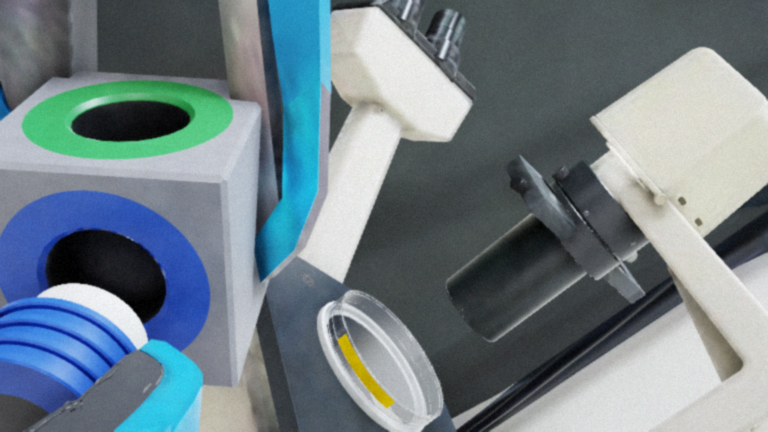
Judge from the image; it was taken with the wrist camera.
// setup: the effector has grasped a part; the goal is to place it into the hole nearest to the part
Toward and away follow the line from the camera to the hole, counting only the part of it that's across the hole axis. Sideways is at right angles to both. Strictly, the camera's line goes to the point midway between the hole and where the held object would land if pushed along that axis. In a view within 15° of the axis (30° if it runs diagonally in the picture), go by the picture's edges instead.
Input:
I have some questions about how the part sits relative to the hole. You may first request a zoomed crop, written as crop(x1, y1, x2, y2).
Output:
crop(0, 62, 370, 432)
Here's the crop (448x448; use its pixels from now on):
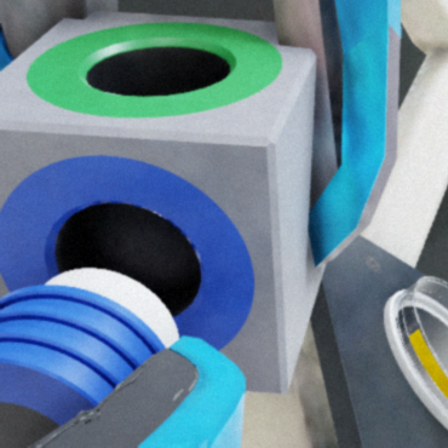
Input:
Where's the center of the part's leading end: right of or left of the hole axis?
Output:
right
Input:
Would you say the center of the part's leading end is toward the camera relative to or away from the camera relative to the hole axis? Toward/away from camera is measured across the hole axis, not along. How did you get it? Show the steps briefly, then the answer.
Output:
Leading end at (107, 330), hole at (125, 269)
Gap along the axis ≈ 15.3 mm
Pushed straight in, it lands at (131, 288)
Its miss has a component of 14.0 px away from the camera
Scale that way ≈ 3.47 px/mm
Offset = 14.0 / 3.47 = 4.0 mm
Answer: away
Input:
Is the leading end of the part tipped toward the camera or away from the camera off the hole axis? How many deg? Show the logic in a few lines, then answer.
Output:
Leading end at (107, 330)
30 mm back along its center line: (40, 423)
If it were straight, that would be at (48, 431)
The difference has a component of 3.7 px toward the camera
At about 3.8 px/mm, that's 3.7 / 3.8 = 1.0 mm
Its rear end leans asin(1.0 / 30) = 2° that way, so its leading end points away from the camera
Answer: 2° away
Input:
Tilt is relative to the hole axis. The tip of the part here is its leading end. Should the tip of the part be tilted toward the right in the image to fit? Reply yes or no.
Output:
no
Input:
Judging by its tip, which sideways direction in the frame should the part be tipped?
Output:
Left
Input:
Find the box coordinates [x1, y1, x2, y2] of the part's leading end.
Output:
[33, 266, 181, 390]
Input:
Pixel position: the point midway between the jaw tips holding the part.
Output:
(61, 392)
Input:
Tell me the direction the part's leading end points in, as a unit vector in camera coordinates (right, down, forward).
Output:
[0.08, -0.44, 0.90]
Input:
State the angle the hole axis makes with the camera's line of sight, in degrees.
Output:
40
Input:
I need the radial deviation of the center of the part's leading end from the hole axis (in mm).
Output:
5.2
